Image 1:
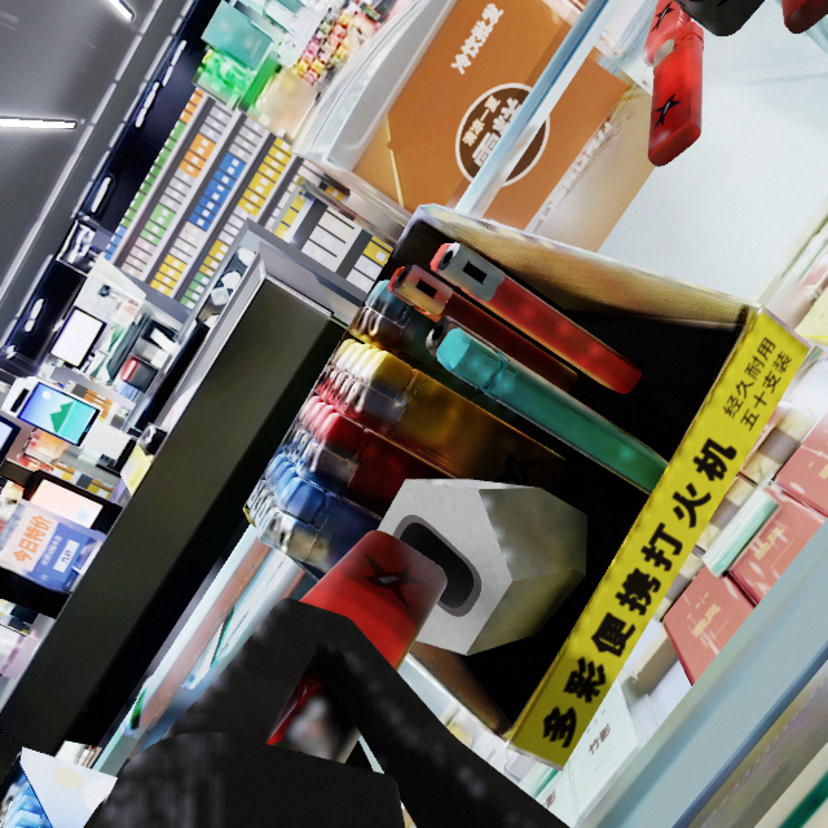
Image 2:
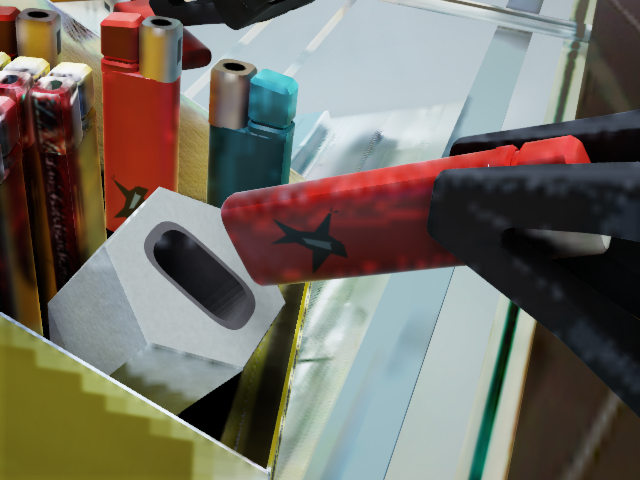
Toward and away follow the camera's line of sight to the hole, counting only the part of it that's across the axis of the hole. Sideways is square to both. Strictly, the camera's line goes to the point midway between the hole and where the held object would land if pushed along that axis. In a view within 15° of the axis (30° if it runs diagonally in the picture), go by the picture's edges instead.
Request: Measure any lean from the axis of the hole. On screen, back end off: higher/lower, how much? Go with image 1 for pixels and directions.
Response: Lower, 18°
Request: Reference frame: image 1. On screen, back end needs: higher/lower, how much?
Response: Higher, 18°
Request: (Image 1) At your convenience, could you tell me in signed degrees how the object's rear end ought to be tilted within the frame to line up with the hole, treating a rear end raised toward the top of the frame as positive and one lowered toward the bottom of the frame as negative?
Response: +18°
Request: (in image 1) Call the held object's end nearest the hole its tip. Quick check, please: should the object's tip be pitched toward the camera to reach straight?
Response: Yes
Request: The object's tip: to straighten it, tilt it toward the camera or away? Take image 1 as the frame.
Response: Toward, by 20°.
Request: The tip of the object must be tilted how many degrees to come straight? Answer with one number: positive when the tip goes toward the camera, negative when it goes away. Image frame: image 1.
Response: +20°
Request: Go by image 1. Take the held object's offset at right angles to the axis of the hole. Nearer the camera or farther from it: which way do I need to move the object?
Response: Farther from it.
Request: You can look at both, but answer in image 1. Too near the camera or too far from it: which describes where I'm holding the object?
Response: Too near the camera.
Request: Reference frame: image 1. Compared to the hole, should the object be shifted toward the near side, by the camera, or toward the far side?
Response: Toward the far side, 2.6 mm.
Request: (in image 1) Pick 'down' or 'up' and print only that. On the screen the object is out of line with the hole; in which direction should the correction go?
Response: down
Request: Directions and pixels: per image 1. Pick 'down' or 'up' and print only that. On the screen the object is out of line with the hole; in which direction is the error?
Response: up
